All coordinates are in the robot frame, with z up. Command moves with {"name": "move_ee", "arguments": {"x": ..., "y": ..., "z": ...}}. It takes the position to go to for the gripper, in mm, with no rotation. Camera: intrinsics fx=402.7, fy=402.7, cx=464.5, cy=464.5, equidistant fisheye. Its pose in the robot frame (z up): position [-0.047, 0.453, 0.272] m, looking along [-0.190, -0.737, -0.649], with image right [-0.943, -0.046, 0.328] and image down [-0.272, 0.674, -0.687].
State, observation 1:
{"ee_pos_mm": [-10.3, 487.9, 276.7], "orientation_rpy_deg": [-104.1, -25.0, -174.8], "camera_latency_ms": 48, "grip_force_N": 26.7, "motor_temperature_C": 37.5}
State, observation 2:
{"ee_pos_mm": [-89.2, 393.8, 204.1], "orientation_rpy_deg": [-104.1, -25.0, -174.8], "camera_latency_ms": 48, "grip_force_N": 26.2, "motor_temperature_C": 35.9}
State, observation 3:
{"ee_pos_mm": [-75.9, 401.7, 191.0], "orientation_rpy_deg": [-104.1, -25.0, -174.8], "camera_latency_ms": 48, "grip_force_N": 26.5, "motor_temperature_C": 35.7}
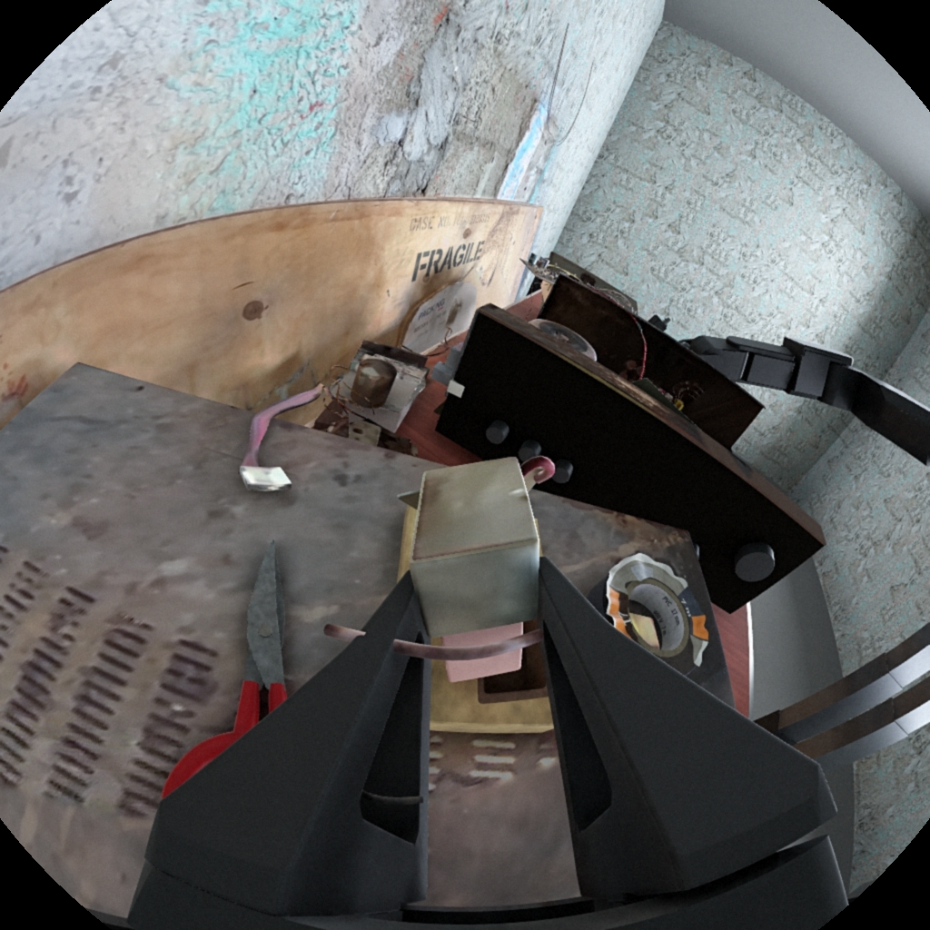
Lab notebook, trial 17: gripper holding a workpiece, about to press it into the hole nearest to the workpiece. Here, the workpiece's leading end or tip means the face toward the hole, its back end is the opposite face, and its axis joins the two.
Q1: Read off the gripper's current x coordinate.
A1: -75.9 mm
